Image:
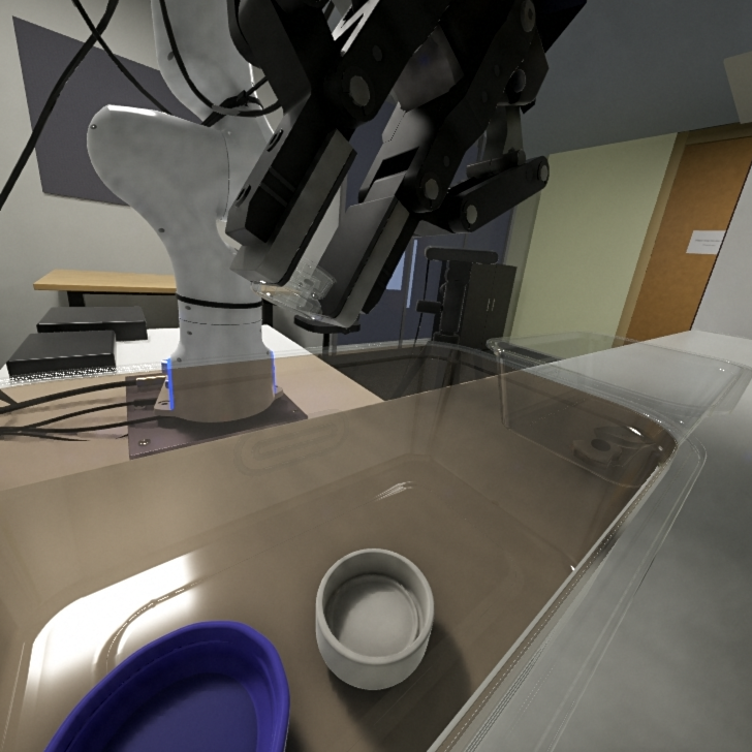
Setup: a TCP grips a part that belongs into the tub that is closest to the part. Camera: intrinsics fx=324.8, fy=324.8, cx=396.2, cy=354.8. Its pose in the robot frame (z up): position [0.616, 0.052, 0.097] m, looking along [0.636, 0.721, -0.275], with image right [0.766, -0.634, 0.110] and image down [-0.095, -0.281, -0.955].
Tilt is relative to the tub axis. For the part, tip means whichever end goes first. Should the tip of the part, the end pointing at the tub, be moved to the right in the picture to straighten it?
Yes

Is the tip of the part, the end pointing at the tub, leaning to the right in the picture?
No

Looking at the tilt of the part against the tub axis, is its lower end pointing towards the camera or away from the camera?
Towards

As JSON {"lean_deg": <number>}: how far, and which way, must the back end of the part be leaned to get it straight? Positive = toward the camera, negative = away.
{"lean_deg": 16}

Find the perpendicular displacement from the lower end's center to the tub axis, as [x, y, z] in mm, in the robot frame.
[11.0, -23.1, 0.0]

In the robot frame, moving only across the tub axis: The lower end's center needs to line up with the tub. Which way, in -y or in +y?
-y

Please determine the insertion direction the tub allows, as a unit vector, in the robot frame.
[0.00, 0.00, -1.00]

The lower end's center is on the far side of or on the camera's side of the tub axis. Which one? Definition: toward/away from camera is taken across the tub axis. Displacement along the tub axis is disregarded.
Far side

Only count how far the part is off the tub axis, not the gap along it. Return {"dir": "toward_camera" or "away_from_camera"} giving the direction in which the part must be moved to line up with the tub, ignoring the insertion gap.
{"dir": "toward_camera"}

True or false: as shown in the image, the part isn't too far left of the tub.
False

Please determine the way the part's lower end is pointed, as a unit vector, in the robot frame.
[-0.45, -0.05, -0.89]
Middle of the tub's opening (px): (364, 413)
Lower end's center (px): (285, 307)
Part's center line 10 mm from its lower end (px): (302, 273)
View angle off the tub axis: 63°
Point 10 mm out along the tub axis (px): (367, 375)
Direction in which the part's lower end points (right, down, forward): [-0.41, 0.91, -0.07]

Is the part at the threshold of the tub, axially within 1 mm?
No
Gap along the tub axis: 22.4 mm
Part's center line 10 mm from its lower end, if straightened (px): (286, 267)
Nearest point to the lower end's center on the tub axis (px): (372, 325)
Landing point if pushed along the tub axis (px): (284, 387)
